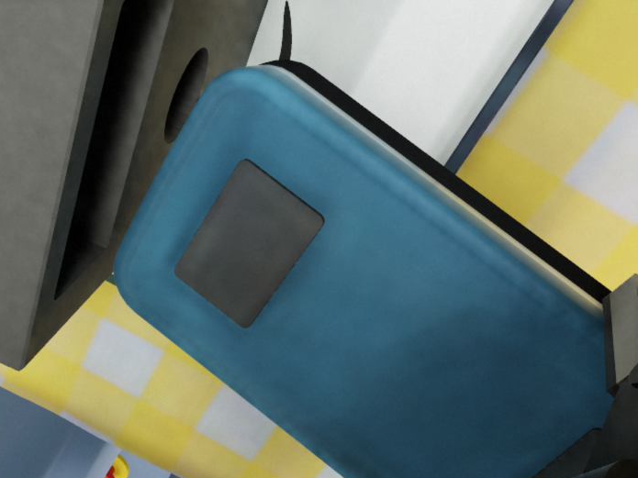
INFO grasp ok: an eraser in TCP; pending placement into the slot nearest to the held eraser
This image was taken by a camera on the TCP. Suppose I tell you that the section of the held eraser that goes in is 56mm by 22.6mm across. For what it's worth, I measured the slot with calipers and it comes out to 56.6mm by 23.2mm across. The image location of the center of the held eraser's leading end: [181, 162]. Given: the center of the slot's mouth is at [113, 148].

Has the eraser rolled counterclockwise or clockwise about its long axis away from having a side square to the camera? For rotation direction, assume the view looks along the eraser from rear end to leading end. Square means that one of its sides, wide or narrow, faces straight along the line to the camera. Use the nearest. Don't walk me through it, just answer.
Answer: Counterclockwise
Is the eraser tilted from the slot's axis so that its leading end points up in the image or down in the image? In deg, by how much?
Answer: 14° up
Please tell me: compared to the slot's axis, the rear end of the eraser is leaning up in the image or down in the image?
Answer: Down
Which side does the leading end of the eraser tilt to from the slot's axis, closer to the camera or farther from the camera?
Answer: Farther
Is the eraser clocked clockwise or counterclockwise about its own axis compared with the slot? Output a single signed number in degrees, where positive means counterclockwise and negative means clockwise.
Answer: -1
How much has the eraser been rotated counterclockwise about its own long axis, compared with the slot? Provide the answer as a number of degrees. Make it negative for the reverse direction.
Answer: -1
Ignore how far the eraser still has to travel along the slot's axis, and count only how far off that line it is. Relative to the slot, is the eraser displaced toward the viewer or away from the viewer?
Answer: Away from the viewer
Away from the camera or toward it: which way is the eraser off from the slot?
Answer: away
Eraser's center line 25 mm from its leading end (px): [282, 240]
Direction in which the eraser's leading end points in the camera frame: [-0.79, -0.61, 0.07]
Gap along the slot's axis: 10 mm
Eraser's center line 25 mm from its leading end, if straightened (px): [298, 214]
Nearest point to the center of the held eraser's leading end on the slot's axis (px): [162, 170]
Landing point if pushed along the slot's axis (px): [136, 143]
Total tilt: 14°
